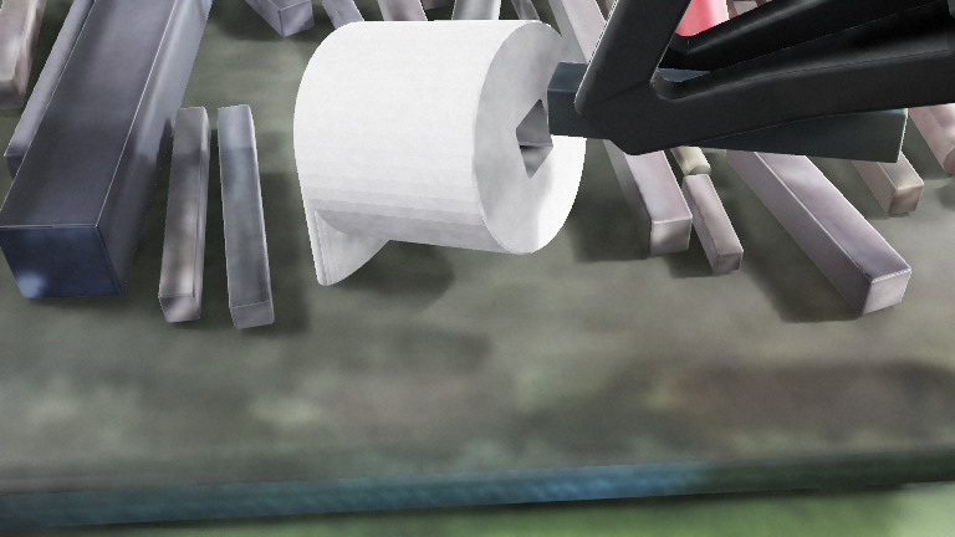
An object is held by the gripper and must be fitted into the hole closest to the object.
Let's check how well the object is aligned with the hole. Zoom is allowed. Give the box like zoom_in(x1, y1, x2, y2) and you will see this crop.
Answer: zoom_in(370, 0, 670, 300)
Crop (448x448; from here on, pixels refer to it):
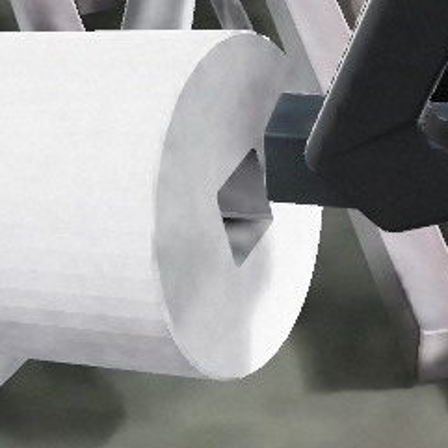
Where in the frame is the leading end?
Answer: (272, 146)
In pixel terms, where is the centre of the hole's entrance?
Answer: (245, 207)
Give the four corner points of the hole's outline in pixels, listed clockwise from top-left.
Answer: (254, 144), (274, 220), (237, 271), (215, 194)
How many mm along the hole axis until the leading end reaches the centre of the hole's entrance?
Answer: 5.7 mm
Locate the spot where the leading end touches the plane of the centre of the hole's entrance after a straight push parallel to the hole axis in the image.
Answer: (230, 145)
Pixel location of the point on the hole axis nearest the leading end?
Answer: (286, 209)
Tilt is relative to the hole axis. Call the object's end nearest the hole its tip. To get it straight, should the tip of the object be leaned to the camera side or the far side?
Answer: Lean it 16° to the far side.
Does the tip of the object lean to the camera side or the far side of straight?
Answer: It leans to the camera side, by 16°.
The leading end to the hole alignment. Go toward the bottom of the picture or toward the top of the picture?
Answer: down
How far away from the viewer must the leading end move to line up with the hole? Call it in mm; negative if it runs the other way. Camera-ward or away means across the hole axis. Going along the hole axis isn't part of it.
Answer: 4.5
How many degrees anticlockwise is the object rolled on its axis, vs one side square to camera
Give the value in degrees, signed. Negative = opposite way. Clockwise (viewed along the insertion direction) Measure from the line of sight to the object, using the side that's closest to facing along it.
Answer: 33
